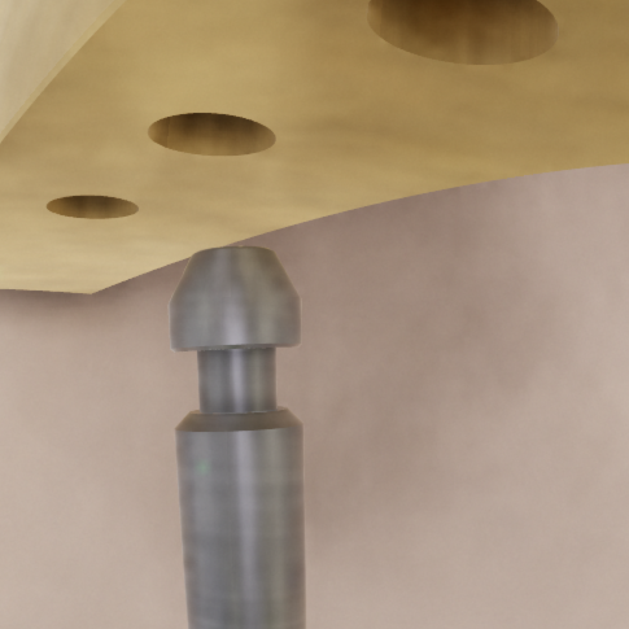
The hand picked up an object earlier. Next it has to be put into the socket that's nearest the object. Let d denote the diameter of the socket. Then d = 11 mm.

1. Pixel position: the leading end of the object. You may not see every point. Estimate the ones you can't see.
(233, 250)
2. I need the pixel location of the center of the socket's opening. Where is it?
(211, 135)
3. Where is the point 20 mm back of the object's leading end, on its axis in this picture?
(241, 501)
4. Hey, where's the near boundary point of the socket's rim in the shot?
(212, 113)
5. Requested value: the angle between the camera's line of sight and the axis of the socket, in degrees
68.6
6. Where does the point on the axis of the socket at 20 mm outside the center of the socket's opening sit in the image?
(191, 347)
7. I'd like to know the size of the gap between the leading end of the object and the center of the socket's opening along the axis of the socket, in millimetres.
13
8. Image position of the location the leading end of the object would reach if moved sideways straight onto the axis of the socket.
(198, 269)
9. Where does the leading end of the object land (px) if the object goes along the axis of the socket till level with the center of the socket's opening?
(248, 102)
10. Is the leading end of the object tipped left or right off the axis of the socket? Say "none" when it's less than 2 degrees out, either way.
left
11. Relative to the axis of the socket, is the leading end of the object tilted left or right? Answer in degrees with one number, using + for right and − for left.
-6.5
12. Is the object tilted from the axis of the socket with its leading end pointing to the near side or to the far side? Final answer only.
near side
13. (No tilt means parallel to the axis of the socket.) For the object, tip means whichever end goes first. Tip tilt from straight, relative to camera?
5.2° toward the camera.
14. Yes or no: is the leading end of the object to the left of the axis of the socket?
no
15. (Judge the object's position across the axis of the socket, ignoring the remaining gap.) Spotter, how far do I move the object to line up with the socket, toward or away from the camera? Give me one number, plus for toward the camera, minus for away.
-8 mm
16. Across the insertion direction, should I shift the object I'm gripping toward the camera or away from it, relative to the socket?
I should shift it away from the camera.
